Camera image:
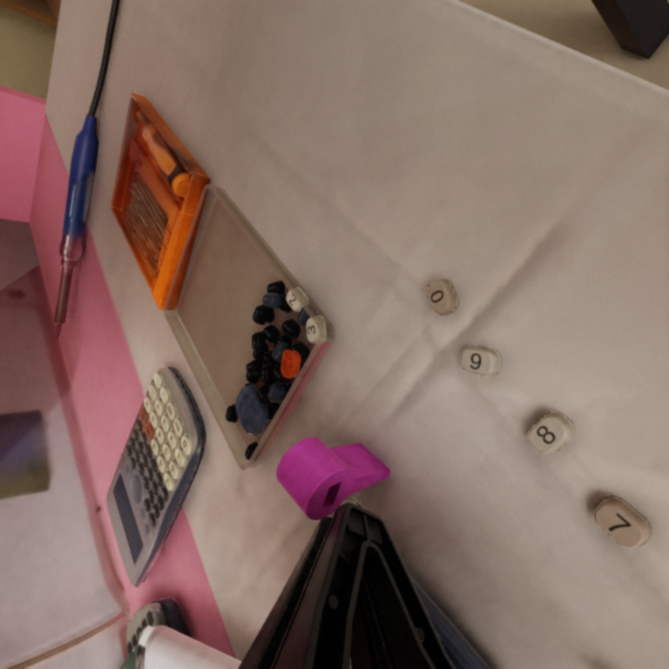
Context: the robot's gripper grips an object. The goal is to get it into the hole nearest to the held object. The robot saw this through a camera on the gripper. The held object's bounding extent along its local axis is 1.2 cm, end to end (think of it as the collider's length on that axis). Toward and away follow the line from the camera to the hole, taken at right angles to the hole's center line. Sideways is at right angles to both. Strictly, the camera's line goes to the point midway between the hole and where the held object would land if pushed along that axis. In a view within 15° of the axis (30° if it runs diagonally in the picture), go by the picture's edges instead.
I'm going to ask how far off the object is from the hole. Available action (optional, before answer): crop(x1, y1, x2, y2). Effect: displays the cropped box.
crop(290, 430, 390, 530)
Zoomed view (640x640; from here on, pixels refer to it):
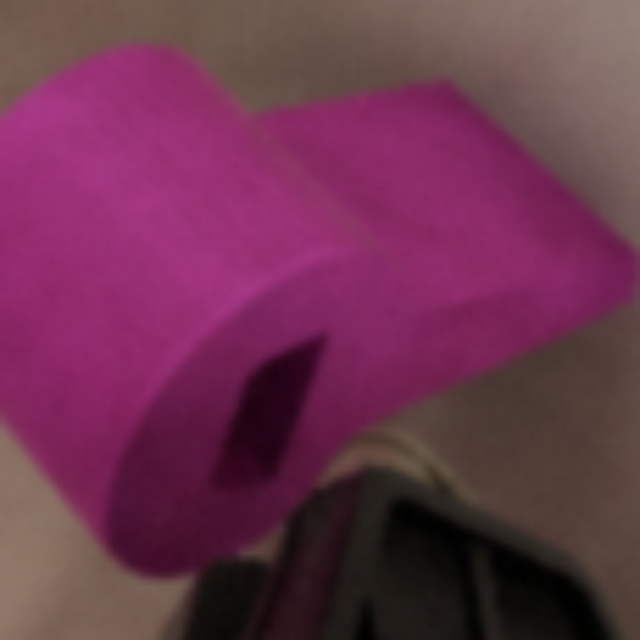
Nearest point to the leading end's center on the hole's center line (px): x=328, y=487
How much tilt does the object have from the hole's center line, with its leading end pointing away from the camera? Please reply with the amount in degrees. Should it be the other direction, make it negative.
-20.8
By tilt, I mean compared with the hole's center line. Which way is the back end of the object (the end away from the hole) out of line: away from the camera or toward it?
Away from the camera
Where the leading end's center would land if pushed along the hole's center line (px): x=254, y=400
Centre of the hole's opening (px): x=265, y=418
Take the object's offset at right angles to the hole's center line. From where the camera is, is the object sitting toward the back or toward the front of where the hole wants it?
front
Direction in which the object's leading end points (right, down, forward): [-0.68, -0.64, 0.36]
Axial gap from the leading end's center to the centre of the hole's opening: 4.8 mm
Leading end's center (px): x=317, y=470
